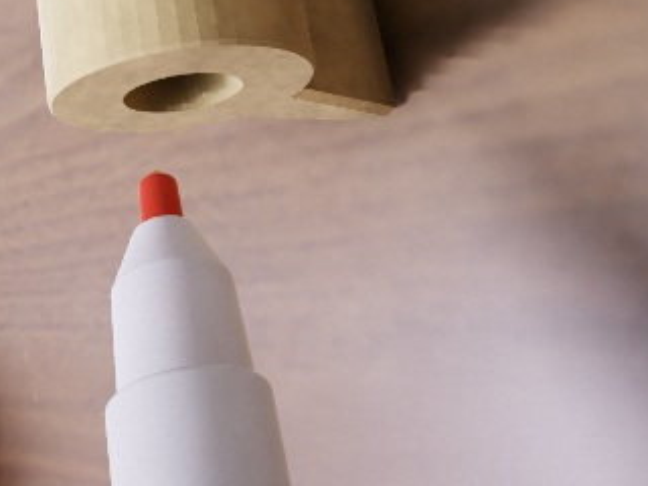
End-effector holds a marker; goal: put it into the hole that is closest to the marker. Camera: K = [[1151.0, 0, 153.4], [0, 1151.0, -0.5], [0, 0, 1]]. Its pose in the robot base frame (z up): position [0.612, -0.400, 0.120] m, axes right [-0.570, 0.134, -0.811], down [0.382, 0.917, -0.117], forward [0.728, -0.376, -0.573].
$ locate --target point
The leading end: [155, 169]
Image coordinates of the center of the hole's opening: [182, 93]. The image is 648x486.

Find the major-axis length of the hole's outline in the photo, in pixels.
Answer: 120 px

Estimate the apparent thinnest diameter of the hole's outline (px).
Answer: 36 px

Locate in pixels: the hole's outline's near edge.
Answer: [180, 74]

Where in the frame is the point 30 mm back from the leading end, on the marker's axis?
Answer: [193, 430]

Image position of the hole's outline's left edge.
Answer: [122, 102]

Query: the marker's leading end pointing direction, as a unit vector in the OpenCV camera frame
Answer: [-0.12, -0.73, 0.67]

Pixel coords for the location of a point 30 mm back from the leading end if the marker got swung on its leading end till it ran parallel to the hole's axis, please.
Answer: [194, 452]

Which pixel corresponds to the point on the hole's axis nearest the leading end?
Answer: [194, 171]

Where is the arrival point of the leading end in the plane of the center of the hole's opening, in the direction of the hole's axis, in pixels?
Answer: [144, 89]

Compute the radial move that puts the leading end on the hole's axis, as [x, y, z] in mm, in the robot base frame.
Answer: [0.2, 0.0, -5.8]

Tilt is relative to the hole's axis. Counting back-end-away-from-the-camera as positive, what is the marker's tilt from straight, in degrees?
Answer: -20 degrees

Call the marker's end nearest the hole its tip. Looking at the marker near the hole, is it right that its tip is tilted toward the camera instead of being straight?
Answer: No

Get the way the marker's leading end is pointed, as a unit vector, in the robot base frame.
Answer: [0.27, -0.94, -0.20]

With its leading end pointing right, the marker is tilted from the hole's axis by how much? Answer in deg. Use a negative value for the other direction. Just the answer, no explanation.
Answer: -1

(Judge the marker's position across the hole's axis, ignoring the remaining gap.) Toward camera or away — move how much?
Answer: 3.7 mm away from the camera.

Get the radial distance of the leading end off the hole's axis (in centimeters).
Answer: 0.58 cm
